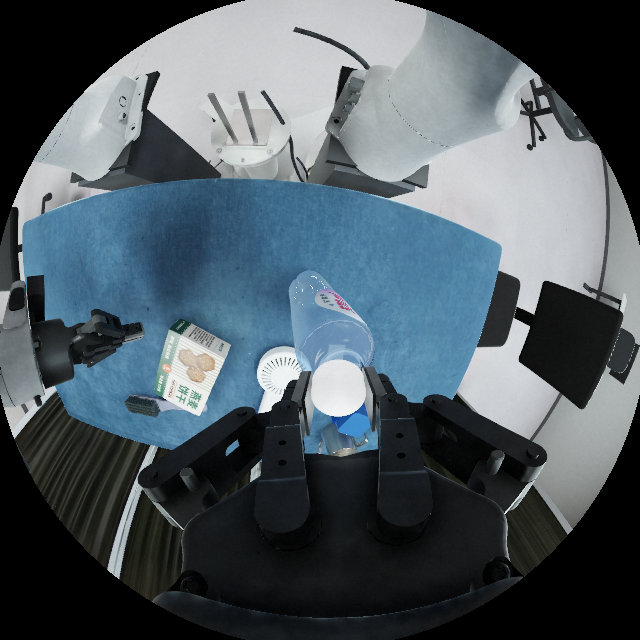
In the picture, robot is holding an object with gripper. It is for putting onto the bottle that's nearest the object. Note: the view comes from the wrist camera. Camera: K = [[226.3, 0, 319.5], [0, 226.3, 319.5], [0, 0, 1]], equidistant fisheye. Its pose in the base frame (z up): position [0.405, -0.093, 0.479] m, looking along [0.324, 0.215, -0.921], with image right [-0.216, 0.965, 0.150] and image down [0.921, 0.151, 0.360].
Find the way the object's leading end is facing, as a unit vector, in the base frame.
[0.06, 0.22, -0.97]
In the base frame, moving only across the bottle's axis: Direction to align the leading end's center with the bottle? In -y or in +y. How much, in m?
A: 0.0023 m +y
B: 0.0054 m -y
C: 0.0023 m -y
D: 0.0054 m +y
D
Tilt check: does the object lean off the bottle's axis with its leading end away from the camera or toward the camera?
away
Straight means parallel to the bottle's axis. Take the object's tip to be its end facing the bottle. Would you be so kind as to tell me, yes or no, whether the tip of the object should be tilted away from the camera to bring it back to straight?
No
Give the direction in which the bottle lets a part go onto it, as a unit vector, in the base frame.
[0.00, 0.00, -1.00]
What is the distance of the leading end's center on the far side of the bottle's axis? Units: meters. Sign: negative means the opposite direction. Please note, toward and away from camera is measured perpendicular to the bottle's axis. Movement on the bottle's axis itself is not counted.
-0.0021
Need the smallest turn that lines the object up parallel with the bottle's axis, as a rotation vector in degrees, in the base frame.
[-13, 3, 0]
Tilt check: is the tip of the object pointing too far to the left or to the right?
right
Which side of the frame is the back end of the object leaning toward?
Left
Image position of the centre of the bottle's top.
[341, 371]
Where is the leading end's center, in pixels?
[338, 382]
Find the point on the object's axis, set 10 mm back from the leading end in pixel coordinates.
[338, 391]
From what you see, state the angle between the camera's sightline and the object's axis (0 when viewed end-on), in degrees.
31 degrees
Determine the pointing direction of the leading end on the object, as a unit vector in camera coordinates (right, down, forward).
[0.05, -0.27, 0.96]
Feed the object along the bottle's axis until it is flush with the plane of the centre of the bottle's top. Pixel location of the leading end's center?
[333, 371]
